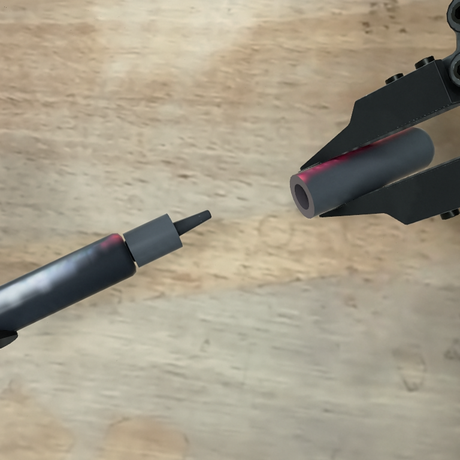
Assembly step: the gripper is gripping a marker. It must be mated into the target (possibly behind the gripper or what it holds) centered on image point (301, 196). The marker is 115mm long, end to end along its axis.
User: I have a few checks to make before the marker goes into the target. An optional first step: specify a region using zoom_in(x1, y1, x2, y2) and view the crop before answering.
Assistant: zoom_in(80, 100, 360, 380)
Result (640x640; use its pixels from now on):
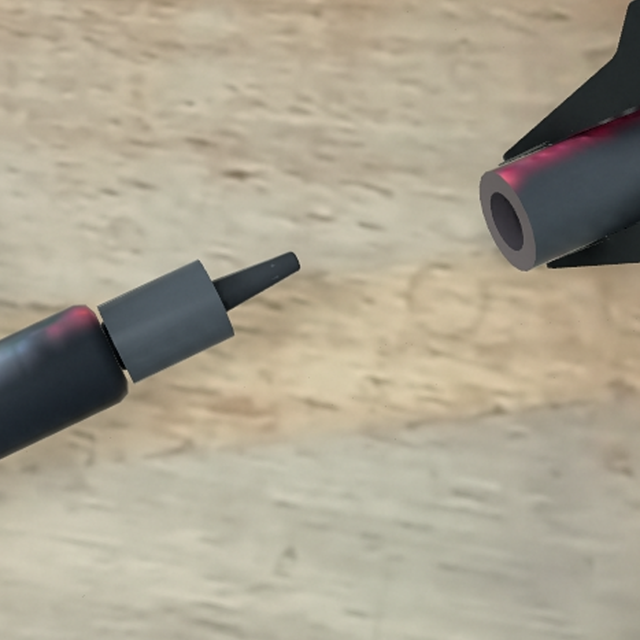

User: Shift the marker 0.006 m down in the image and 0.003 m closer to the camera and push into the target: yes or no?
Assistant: No. Tilt the marker's back end 3 degrees up in the image and 4 degrees closer to the camera, pivoting on its leading end. Then make that move, and slide it straight in.
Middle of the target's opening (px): [506, 221]
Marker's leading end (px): [296, 259]
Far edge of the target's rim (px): [495, 225]
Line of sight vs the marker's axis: 81 degrees
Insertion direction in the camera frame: [0.89, -0.38, 0.24]

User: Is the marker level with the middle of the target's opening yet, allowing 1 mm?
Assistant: No
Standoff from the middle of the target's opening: 0.030 m
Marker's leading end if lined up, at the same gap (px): [319, 301]
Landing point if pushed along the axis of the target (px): [482, 182]
